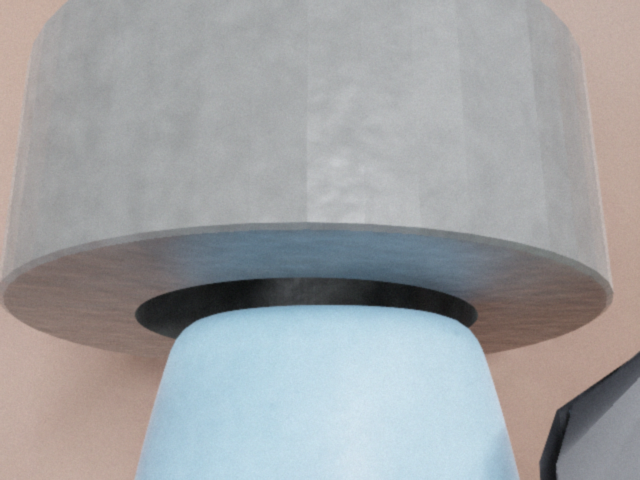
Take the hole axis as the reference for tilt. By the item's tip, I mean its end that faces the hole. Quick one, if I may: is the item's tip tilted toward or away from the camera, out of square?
Toward

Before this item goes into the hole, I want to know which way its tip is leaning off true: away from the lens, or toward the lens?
Toward the lens

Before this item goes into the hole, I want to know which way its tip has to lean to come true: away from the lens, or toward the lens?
Away from the lens

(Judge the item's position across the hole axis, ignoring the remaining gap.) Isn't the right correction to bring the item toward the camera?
No

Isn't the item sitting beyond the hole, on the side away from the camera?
No

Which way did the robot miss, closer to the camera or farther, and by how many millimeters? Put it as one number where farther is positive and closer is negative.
-13.5 mm

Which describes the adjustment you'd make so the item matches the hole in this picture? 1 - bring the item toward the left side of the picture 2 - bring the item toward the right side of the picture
1

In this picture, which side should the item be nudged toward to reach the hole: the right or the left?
It should be nudged toward the left.
